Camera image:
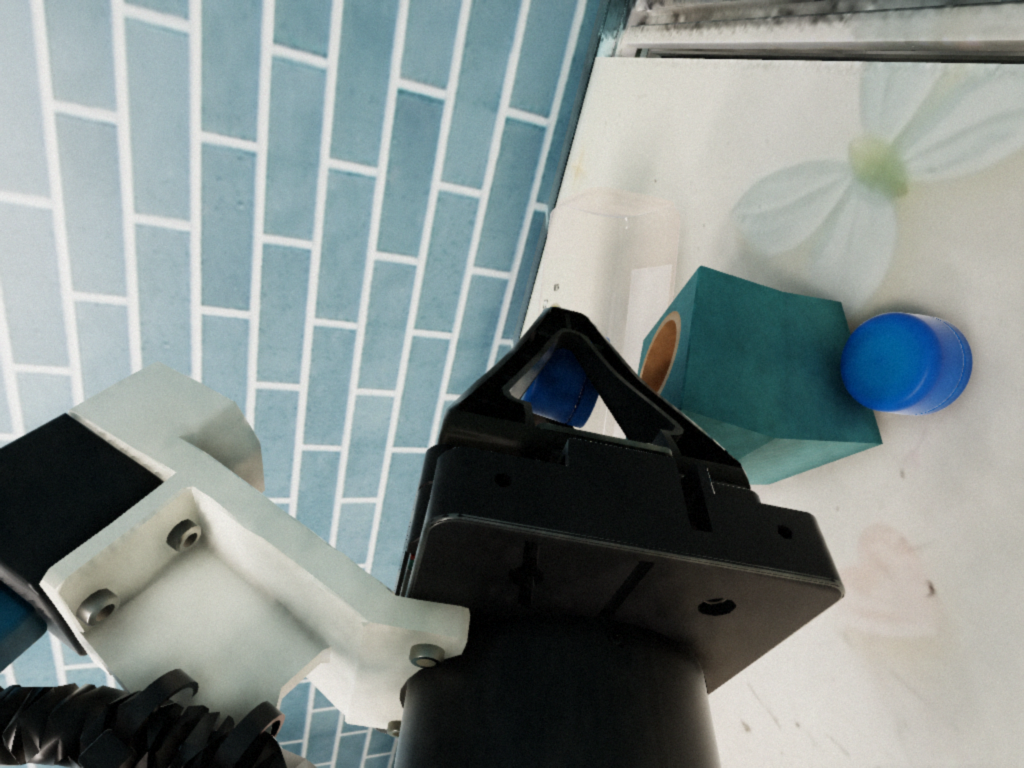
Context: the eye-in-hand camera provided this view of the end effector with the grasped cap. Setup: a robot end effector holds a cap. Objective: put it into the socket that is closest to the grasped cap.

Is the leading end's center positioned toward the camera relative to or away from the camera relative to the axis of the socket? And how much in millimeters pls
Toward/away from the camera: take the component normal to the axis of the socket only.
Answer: toward, 21.7 mm
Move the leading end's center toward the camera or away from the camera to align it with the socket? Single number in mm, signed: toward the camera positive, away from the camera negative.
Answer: -21.7
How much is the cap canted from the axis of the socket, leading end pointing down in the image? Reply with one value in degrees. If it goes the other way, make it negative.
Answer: -0.4
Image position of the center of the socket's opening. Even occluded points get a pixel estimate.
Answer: (657, 362)
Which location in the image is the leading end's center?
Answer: (593, 382)
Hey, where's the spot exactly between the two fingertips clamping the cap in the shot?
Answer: (549, 354)
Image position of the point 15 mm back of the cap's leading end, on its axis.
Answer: (549, 369)
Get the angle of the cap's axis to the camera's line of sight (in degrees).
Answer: 80.3°
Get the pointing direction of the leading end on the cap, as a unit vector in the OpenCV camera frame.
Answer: [0.96, 0.29, 0.03]
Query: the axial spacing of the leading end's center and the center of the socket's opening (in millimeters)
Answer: 23.0 mm
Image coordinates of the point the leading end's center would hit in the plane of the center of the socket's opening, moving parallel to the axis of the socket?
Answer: (661, 404)
